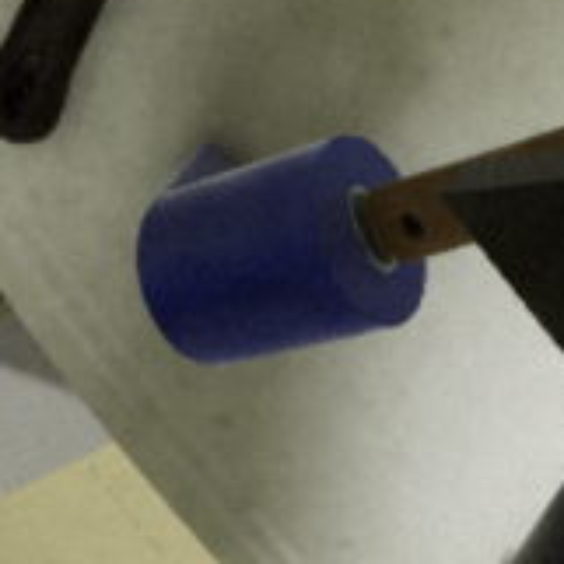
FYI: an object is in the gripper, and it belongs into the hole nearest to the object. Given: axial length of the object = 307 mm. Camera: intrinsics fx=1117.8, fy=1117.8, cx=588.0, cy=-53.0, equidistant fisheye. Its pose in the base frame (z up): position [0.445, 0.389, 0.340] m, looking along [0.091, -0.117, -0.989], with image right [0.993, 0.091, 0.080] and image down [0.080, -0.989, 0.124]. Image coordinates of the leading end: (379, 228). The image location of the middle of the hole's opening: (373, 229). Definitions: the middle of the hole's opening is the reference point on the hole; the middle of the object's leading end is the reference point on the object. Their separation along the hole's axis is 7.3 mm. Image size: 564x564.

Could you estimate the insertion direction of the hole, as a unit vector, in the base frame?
[-0.84, -0.45, -0.30]
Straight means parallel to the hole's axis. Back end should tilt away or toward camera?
away
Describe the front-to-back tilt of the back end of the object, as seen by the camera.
Leaning toward the camera
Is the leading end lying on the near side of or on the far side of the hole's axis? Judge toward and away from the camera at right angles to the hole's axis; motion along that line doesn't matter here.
Near side
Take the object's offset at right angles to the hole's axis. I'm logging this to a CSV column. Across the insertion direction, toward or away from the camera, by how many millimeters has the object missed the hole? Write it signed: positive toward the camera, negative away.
9
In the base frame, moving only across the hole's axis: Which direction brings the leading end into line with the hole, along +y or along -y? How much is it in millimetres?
1 mm -y
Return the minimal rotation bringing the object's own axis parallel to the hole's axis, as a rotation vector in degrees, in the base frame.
[-4, 11, -4]
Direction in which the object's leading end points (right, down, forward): [-0.81, 0.36, 0.47]
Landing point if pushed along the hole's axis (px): (355, 235)
